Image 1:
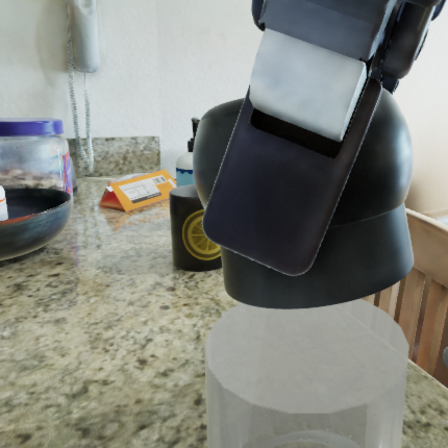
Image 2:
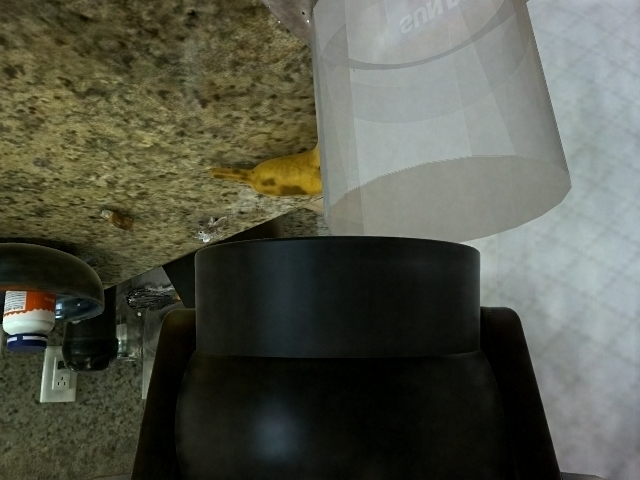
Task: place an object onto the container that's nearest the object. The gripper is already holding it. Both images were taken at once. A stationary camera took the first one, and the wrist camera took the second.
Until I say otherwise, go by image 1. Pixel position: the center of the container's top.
[308, 335]
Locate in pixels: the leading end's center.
[319, 267]
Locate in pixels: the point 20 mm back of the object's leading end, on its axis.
[308, 191]
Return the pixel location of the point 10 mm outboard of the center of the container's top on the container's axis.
[309, 291]
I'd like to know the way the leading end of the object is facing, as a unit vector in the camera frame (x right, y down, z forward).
[0.14, 0.99, 0.09]
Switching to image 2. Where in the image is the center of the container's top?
[442, 212]
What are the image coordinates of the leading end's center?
[336, 256]
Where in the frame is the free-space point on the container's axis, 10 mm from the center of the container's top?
[451, 266]
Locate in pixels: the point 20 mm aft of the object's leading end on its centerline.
[337, 374]
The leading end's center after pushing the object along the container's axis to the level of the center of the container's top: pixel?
[333, 221]
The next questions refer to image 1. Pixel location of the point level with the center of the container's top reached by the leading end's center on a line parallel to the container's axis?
[318, 291]
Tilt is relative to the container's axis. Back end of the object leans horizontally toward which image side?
Left
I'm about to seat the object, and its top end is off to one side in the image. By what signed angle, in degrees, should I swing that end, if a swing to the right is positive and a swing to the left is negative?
10°
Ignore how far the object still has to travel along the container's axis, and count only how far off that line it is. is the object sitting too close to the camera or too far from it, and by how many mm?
too far from the camera, 19.4 mm
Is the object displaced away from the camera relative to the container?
Yes
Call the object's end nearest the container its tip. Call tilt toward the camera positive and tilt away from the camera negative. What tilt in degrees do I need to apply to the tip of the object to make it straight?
-5°
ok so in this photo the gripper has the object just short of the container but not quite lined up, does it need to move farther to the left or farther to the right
farther to the left
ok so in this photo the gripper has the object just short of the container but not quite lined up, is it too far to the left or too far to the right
too far to the right
